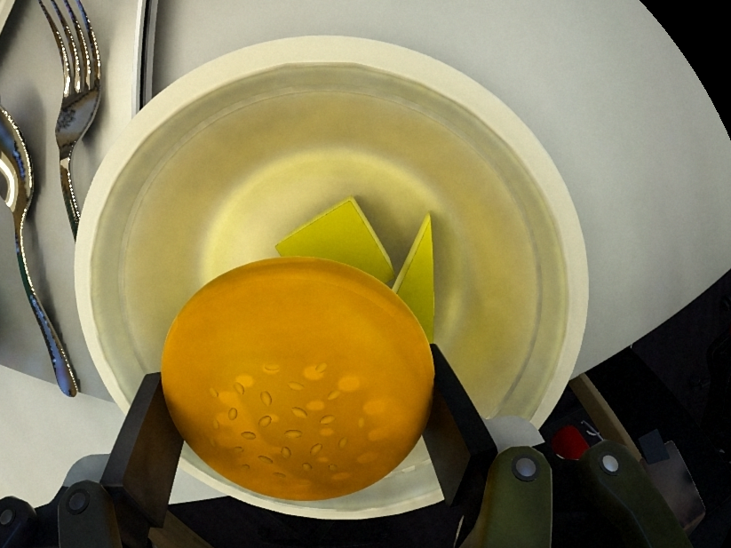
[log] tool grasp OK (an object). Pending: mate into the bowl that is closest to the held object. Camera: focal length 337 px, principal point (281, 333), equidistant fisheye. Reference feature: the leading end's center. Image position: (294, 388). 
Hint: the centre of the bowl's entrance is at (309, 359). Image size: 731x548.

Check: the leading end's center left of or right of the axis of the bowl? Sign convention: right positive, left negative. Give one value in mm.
-1.8

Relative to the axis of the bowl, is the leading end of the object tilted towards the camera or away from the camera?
away

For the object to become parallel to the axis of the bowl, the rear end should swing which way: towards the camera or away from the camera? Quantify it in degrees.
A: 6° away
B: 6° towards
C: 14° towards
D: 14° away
A

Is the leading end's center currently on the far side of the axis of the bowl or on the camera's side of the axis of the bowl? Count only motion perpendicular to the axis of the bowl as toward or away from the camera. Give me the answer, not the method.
far side
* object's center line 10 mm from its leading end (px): (287, 410)
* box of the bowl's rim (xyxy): [90, 66, 565, 509]
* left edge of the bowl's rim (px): (88, 295)
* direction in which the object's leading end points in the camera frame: [0.20, -0.38, 0.90]
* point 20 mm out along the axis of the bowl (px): (296, 409)
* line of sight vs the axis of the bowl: 33°
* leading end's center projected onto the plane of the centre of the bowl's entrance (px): (297, 377)
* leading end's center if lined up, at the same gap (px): (307, 369)
